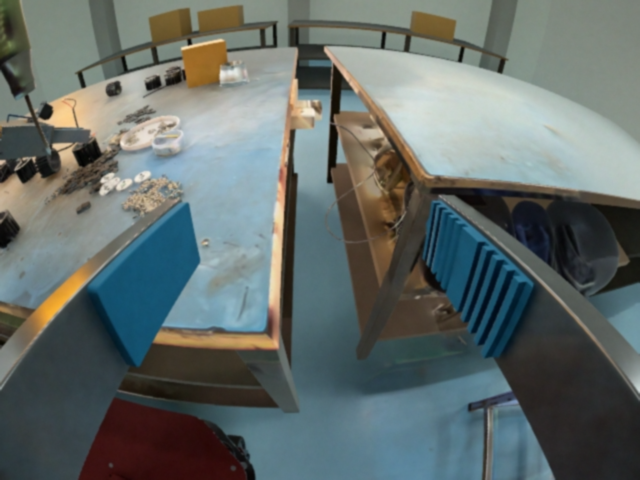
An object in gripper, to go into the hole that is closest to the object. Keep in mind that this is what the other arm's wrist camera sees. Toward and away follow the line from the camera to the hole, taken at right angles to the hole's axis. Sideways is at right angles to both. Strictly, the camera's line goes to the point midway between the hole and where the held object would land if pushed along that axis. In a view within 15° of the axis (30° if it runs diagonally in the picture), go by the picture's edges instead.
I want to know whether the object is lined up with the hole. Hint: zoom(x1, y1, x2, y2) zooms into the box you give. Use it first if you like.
zoom(30, 100, 130, 200)
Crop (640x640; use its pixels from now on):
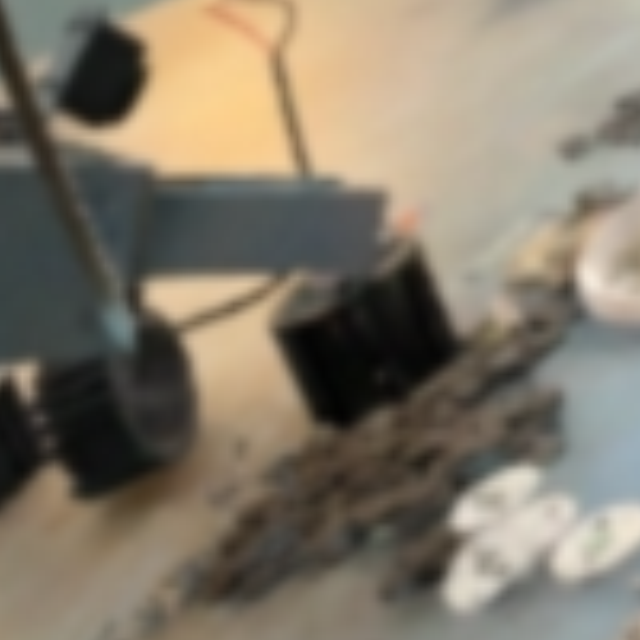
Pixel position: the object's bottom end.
(348, 261)
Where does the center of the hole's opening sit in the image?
(340, 276)
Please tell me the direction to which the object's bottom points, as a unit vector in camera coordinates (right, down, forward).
[-0.04, 0.58, 0.81]
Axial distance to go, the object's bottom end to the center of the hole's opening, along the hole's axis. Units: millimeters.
2.5 mm
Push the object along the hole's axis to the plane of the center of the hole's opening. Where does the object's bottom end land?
(351, 268)
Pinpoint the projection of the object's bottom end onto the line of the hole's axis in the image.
(337, 269)
